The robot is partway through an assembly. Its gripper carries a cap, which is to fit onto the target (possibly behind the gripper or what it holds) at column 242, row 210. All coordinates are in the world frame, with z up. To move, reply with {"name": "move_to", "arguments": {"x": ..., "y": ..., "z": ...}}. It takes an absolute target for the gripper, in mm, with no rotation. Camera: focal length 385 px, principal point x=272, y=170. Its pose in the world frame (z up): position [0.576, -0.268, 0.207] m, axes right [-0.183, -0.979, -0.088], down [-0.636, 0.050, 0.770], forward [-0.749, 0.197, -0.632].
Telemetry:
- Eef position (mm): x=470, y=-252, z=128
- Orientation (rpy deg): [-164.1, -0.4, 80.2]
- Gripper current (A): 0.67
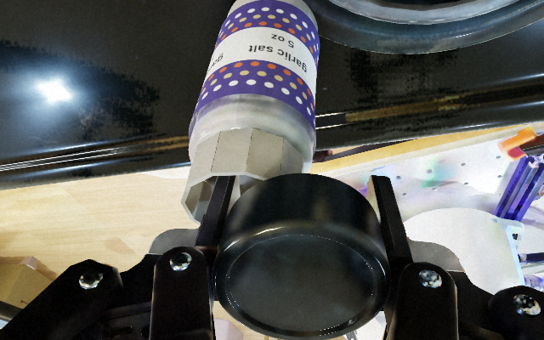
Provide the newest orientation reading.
[-164.1, -0.4, 80.2]

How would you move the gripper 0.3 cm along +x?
{"name": "move_to", "arguments": {"x": 473, "y": -252, "z": 128}}
